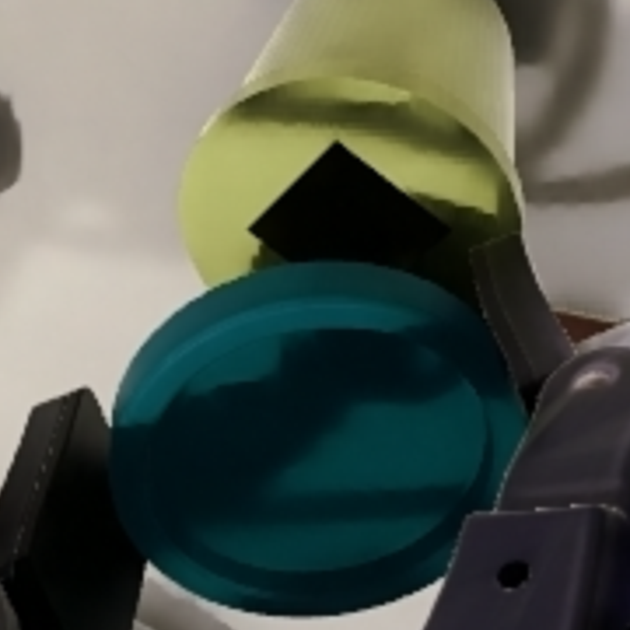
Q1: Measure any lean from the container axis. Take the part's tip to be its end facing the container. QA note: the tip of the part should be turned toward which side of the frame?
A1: Right

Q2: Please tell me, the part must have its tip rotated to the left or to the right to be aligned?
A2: To the right.

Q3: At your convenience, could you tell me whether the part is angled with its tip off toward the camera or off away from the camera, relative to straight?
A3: Away

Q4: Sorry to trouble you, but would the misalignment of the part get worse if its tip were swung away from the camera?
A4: Yes

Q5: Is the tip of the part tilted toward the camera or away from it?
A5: away

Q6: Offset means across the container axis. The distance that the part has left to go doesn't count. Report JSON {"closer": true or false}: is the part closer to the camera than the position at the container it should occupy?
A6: {"closer": false}
